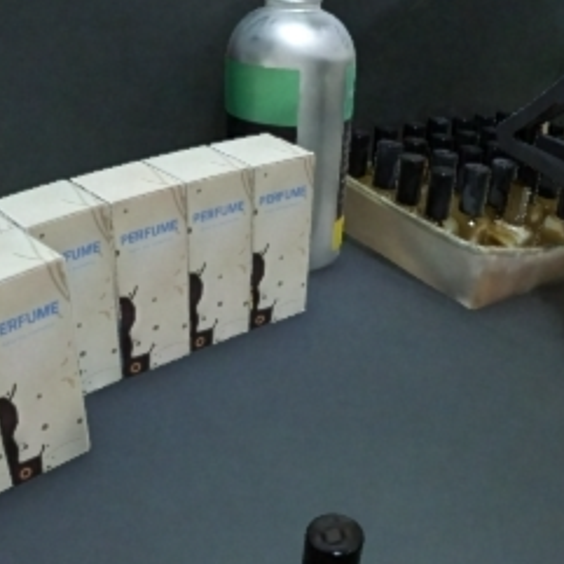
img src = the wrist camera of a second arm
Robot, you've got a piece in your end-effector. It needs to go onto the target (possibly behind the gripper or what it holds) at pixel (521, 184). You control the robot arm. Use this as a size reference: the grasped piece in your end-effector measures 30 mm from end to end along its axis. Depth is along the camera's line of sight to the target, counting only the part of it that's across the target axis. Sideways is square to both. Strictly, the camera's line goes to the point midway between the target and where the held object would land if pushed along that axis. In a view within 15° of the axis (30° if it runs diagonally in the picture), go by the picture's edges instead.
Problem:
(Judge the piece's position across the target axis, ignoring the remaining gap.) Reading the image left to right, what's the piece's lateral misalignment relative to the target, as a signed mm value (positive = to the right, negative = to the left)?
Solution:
-4 mm
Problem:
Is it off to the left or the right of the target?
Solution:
left
